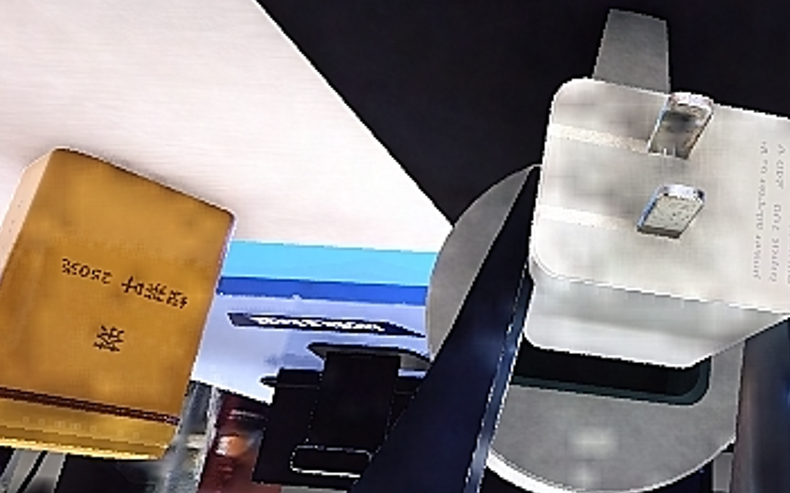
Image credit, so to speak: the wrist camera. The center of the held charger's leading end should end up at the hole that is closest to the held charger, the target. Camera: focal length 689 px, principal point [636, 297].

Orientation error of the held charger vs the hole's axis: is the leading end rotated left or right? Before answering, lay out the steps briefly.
Leading end at [620, 293]
50 mm back along its center line: [664, 228]
If it were straight, that would be at [675, 205]
The difference has a component of 10.6 px left
At about 5.67 px/mm, that's 10.6 / 5.67 = 1.9 mm
Its rear end leans asin(1.9 / 50) = 2° that way, so its leading end points right
Answer: right
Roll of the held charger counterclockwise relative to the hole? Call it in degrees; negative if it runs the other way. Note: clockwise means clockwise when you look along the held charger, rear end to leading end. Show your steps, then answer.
Across its leading end, its midline runs from [529, 279] to [707, 307]
Matched to the hole, that would run from [529, 280] to [707, 305]
So it's rolled about 1° clockwise
Answer: -1
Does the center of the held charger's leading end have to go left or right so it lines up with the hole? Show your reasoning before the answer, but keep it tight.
Leading end at [620, 293], hole at [608, 312]
Gap along the axis ≈ 8.0 mm
Pushed straight in, it lands at [614, 303]
Its miss has a component of 5.3 px right
Scale that way ≈ 3.95 px/mm
Offset = 5.3 / 3.95 = 1.3 mm
Answer: left
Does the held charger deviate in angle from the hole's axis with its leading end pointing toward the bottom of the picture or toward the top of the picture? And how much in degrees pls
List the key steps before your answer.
Leading end at [620, 293]
50 mm back along its center line: [664, 228]
If it were straight, that would be at [675, 205]
The difference has a component of 23.0 px toward the bottom of the picture
At about 5.36 px/mm, that's 23.0 / 5.36 = 4.3 mm
Its rear end leans asin(4.3 / 50) = 5° that way, so its leading end points toward the top of the picture
Answer: 5° up
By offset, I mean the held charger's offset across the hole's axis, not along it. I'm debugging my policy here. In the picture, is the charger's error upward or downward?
Upward
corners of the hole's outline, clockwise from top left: [519, 227], [707, 257], [699, 399], [497, 373]
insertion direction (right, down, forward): [-0.21, 0.30, 0.93]
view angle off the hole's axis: 19°
